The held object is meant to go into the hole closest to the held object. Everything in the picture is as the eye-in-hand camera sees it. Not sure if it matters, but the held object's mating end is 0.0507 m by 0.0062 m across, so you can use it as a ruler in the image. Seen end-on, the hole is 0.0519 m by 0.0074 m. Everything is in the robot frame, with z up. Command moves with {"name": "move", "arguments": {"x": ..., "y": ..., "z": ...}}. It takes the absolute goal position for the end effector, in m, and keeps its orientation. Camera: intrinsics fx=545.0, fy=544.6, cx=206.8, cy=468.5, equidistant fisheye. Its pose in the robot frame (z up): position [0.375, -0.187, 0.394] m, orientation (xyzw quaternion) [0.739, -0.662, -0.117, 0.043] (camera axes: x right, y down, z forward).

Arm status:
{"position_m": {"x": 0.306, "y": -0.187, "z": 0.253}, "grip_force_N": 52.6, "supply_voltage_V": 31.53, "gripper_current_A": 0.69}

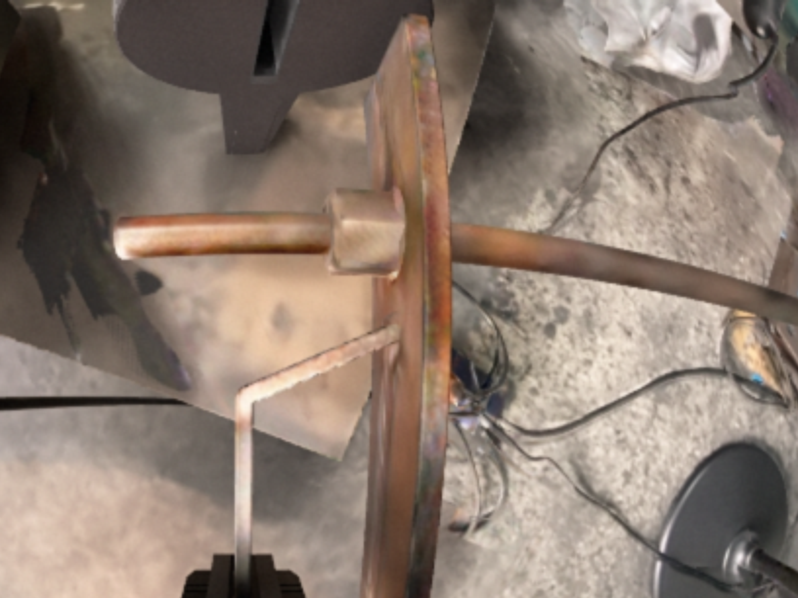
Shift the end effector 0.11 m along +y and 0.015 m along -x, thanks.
{"name": "move", "arguments": {"x": 0.291, "y": -0.077, "z": 0.253}}
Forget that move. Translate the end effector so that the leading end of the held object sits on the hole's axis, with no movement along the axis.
{"name": "move", "arguments": {"x": 0.301, "y": -0.158, "z": 0.254}}
